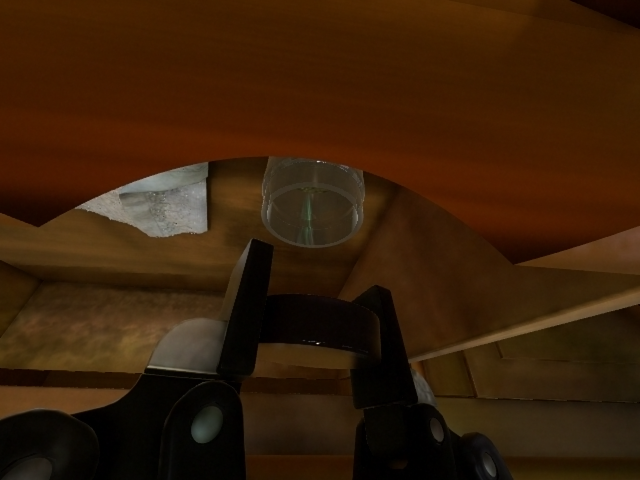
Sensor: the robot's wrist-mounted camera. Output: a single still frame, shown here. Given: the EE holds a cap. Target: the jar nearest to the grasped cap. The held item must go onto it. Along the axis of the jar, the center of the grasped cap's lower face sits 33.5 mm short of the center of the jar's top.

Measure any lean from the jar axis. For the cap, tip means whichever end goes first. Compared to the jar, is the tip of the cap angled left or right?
Right.
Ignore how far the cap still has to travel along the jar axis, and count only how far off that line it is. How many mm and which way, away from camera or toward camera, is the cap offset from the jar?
10.8 mm away from the camera.
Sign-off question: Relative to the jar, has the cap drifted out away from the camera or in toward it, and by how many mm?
Out away from the camera, 10.8 mm
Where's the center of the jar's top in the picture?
(312, 221)
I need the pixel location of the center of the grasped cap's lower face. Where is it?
(311, 318)
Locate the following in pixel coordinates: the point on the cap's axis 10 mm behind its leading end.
(308, 351)
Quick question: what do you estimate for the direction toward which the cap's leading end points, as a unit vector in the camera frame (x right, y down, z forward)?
[0.08, -0.82, 0.57]
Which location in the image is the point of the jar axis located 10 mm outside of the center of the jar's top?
(311, 243)
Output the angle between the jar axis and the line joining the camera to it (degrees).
51°
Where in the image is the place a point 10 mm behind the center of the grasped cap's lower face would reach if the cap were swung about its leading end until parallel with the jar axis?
(310, 351)
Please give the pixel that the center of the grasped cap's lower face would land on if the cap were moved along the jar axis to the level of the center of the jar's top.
(315, 237)
